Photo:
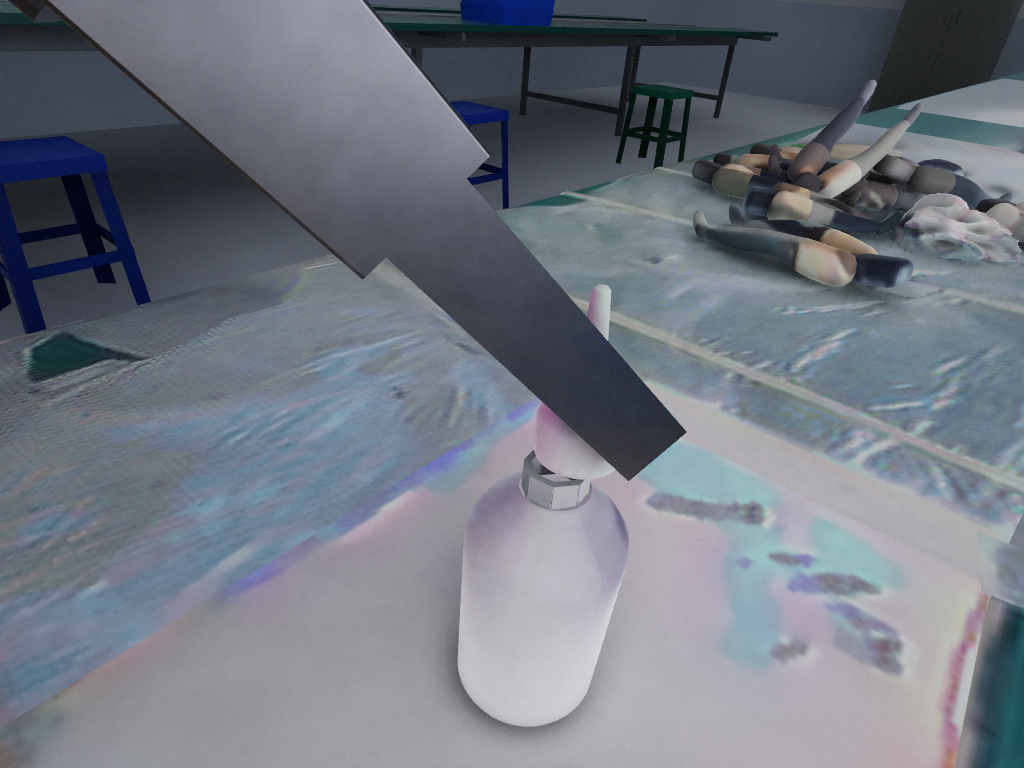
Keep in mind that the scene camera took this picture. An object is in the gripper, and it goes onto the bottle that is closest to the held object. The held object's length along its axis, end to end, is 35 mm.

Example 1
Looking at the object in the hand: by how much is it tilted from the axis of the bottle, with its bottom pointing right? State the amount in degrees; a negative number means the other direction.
1

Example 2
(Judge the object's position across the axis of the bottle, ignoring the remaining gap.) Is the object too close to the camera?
No.

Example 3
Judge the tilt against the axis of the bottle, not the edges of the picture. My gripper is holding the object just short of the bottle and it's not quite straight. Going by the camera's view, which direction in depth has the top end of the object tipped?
Toward the camera

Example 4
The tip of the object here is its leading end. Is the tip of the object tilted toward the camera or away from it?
away
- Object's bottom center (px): (577, 451)
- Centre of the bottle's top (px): (557, 464)
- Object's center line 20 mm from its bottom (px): (590, 364)
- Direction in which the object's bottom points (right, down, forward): [-0.04, 0.79, 0.62]
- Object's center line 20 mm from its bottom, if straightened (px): (592, 358)
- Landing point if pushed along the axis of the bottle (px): (576, 462)
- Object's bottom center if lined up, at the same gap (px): (559, 454)
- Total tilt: 6°
